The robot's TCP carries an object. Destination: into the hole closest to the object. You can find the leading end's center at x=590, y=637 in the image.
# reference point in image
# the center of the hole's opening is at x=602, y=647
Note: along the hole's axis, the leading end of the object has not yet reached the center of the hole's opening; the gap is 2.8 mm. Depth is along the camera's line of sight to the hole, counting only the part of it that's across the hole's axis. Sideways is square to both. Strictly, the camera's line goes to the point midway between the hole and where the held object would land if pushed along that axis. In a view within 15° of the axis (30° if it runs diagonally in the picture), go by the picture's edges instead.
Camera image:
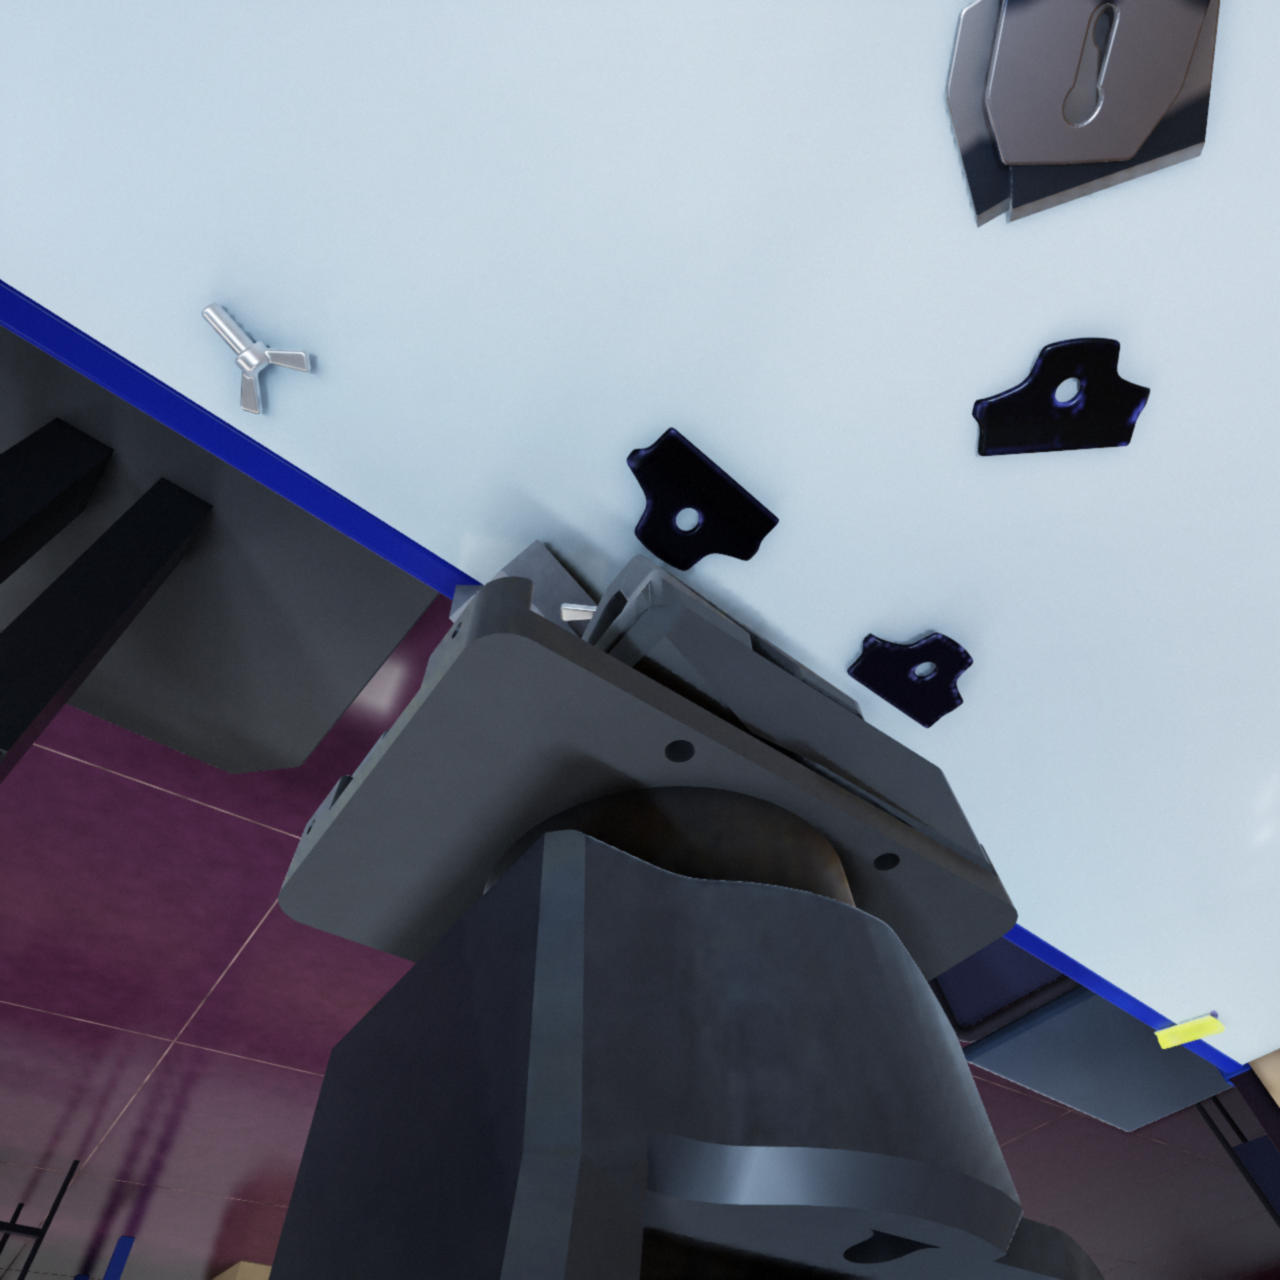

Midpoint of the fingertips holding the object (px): x=636, y=580
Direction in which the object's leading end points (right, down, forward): [-0.60, 0.55, 0.58]
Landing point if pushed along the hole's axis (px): x=584, y=641

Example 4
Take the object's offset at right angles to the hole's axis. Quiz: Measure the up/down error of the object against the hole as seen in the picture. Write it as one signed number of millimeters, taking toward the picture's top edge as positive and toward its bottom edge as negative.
+4 mm

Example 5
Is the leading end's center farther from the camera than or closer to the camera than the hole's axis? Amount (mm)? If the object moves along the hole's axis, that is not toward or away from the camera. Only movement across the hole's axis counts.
5 mm closer

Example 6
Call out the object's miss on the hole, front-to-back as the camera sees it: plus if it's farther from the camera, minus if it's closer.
-5 mm

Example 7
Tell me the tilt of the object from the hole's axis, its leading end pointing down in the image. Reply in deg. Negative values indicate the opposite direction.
+7

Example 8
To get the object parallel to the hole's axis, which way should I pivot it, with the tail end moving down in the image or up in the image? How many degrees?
7° down
